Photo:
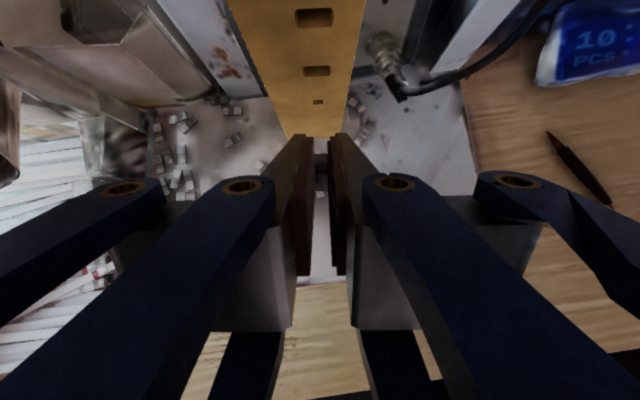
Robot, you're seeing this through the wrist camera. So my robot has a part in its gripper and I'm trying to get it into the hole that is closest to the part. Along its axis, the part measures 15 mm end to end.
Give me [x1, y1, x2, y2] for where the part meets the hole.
[220, 0, 460, 240]
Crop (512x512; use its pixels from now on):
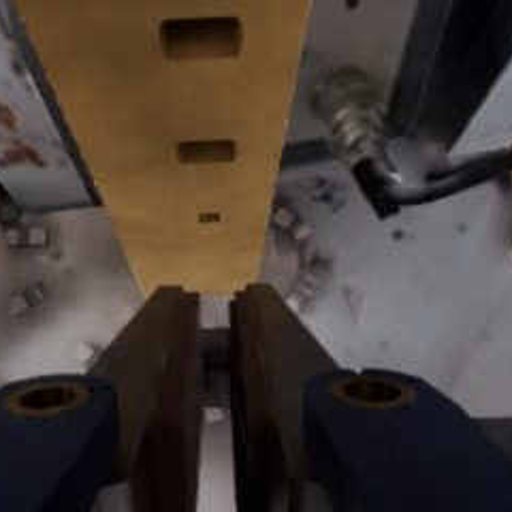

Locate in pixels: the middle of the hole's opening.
(206,152)

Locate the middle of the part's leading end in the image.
(213,328)

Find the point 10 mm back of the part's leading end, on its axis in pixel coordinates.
(215,380)

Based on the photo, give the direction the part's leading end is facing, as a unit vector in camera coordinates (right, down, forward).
[-0.04, -1.00, 0.00]

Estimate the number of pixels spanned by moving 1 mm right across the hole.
4.9

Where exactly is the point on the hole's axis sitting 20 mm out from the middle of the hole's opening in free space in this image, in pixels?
(210,247)

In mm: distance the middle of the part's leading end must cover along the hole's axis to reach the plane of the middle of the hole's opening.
37 mm

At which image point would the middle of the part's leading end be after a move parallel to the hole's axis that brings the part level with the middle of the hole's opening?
(205,142)

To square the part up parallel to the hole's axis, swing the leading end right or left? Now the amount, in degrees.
0.0°

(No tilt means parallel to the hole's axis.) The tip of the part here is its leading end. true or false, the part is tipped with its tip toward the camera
true

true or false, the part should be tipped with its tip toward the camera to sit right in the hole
false

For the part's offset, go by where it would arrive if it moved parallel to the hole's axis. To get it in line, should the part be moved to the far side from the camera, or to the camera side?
To the far side from the camera, 3 mm.

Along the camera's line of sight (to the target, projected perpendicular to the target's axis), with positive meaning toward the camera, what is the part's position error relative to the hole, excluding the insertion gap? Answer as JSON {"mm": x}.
{"mm": 3}

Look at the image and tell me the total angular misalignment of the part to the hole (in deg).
4.5
